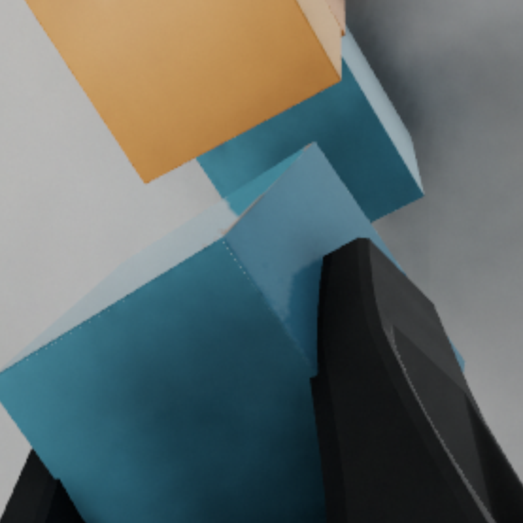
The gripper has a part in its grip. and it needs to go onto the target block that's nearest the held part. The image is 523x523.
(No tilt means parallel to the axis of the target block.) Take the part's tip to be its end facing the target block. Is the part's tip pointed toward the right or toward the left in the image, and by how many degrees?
Toward the right, 13°
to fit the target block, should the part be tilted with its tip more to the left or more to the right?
left
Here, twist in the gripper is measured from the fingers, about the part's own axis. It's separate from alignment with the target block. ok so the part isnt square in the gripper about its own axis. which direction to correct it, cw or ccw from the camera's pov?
cw
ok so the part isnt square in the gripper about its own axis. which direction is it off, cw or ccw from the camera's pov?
ccw
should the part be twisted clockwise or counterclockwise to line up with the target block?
clockwise
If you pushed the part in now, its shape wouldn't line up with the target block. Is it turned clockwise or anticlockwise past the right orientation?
It's turned anticlockwise past it.
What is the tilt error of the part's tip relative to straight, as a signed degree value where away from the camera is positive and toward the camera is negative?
+3°
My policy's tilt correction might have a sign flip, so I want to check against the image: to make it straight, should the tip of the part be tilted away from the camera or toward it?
The tip should be tilted toward the camera.
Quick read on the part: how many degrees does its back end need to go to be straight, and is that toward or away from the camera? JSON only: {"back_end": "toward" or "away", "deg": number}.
{"back_end": "away", "deg": 3}
